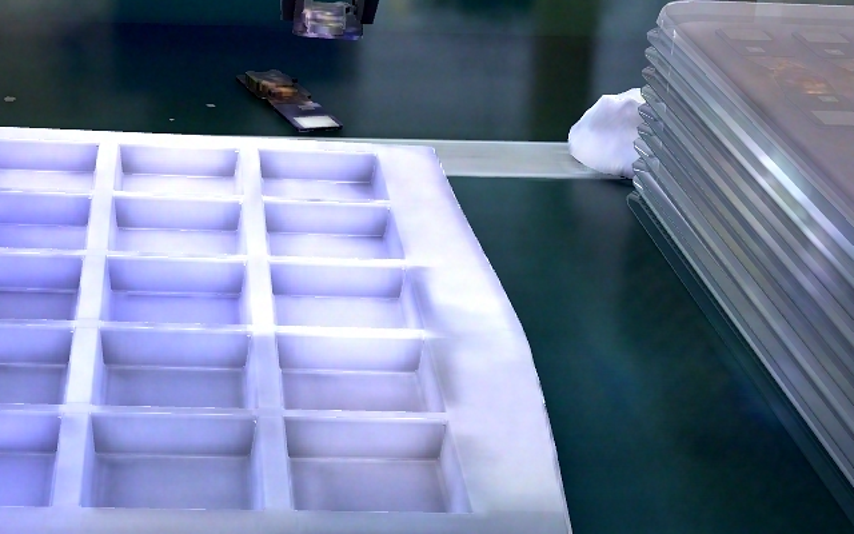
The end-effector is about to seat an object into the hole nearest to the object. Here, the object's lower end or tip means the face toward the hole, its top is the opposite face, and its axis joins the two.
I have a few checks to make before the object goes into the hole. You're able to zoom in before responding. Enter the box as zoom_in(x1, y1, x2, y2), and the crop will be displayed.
zoom_in(190, 0, 450, 260)
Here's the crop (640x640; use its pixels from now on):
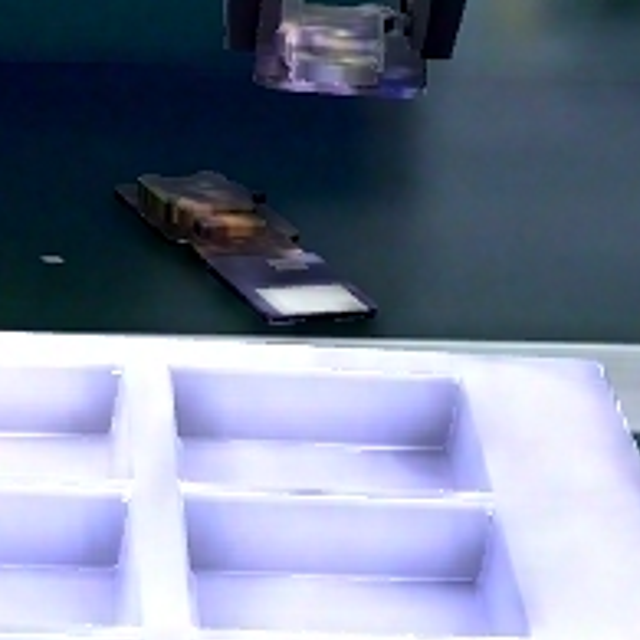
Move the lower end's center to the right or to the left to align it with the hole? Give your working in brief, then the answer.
Lower end at (339, 56), hole at (325, 425)
Gap along the axis ≈ 55.7 mm
Pushed straight in, it lands at (319, 399)
Its miss has a component of 6.6 px to the left
Scale that way ≈ 6.38 px/mm
Offset = 6.6 / 6.38 = 1.0 mm
Final answer: Right
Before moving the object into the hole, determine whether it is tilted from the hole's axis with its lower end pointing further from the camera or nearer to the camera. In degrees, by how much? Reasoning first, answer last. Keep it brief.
If it were straight, the object would be seen about 75° from end-on
It's seen about 74° from end-on
Its top leans 75 - 74 = 1° nearer to the camera, so its lower end points further from the camera
Final answer: 1° further
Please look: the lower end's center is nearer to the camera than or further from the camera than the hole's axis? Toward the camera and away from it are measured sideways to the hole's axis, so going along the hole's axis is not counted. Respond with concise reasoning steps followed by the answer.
Lower end at (339, 56), hole at (325, 425)
Gap along the axis ≈ 55.7 mm
Pushed straight in, it lands at (319, 399)
Its miss has a component of 25.6 px further from the camera
Scale that way ≈ 2.05 px/mm
Offset = 25.6 / 2.05 = 12.5 mm
Final answer: Further
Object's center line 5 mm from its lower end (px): (342, 25)
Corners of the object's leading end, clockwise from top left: (256, 15), (423, 27), (426, 100), (252, 87)
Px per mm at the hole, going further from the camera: 2.1
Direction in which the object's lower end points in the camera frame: [-0.09, 0.92, 0.39]
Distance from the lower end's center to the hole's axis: 12.5 mm
